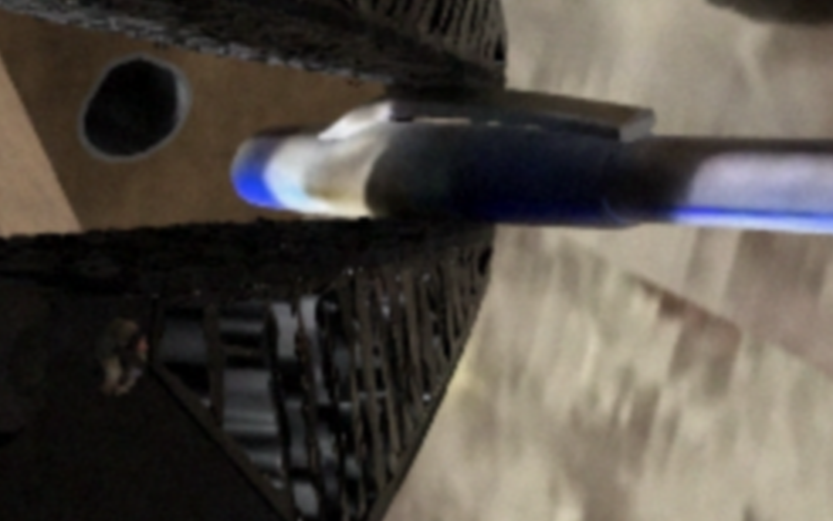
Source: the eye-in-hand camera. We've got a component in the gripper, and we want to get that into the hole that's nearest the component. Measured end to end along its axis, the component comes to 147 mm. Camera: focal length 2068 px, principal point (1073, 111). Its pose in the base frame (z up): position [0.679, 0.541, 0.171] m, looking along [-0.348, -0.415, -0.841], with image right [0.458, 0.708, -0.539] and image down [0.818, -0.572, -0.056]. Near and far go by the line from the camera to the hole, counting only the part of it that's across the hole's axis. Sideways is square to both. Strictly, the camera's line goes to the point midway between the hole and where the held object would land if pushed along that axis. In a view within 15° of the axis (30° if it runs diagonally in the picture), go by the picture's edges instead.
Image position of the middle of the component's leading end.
(262, 164)
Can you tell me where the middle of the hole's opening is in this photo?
(135, 110)
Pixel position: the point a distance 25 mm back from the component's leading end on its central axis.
(404, 171)
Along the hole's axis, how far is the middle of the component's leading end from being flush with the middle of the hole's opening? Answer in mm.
19.0 mm
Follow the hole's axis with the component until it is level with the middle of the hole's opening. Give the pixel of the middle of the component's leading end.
(159, 113)
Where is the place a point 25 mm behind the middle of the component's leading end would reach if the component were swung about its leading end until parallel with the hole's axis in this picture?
(413, 239)
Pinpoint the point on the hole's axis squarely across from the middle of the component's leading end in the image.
(238, 162)
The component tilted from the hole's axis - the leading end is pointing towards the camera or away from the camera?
Away
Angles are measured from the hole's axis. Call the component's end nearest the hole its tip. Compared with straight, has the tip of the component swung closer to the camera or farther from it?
farther
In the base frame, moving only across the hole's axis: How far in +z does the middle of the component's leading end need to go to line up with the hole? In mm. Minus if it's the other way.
2.9
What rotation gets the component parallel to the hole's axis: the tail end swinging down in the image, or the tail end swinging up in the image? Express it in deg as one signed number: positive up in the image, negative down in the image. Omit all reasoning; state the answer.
-13
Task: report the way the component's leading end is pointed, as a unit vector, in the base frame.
[-0.58, -0.81, -0.09]
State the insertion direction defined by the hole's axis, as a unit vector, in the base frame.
[-0.78, -0.63, 0.00]
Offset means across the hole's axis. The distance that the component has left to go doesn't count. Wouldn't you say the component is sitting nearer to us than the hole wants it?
No
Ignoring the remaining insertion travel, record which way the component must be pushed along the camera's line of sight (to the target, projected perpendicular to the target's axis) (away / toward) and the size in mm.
Toward, 2.8 mm
